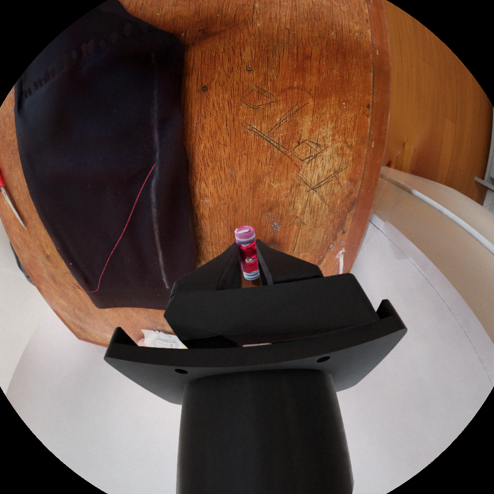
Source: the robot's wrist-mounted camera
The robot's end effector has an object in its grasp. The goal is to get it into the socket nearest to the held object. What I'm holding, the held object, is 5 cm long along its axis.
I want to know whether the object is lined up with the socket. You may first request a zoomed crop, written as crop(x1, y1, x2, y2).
crop(200, 210, 300, 310)
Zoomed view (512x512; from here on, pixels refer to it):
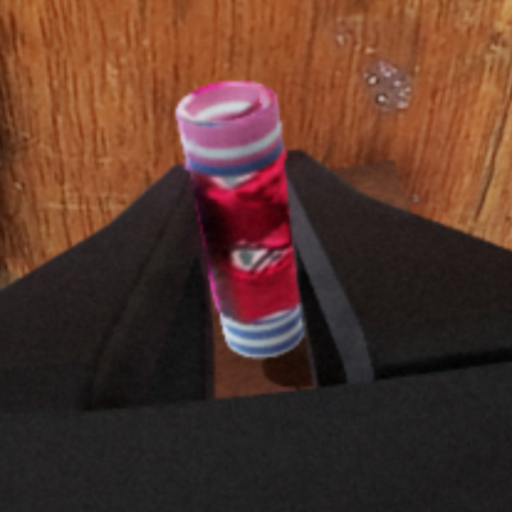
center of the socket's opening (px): (305, 361)
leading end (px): (265, 332)
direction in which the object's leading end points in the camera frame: [0.12, 0.70, 0.70]
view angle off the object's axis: 37°
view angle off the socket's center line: 46°
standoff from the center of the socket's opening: 8.6 mm
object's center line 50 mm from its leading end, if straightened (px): (217, 64)
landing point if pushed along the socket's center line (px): (271, 369)
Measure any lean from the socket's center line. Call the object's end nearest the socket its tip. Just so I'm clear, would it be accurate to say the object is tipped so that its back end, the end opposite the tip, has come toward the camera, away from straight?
Yes
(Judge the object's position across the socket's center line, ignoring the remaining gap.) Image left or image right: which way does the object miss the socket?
Image left
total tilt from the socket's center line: 11°
